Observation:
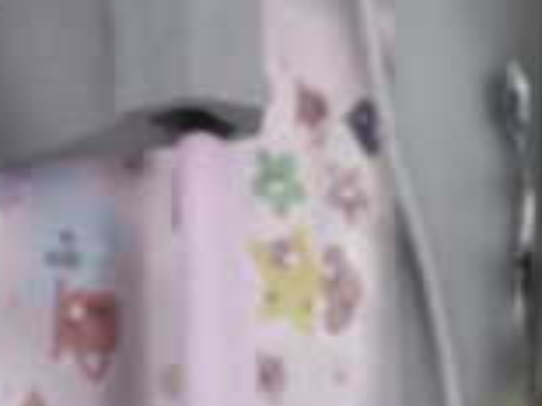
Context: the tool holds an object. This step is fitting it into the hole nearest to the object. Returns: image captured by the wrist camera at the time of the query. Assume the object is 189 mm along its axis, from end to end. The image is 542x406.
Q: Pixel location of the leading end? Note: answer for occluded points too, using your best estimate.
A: [207, 138]
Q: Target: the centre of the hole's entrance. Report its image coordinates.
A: [193, 125]
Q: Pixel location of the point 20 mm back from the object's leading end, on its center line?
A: [210, 240]
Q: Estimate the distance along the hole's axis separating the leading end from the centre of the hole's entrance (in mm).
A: 1.7 mm
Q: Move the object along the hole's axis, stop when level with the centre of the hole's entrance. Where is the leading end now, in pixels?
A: [207, 129]
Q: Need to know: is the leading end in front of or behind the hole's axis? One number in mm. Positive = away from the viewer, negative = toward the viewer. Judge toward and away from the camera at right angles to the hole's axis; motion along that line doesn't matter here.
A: 2.9
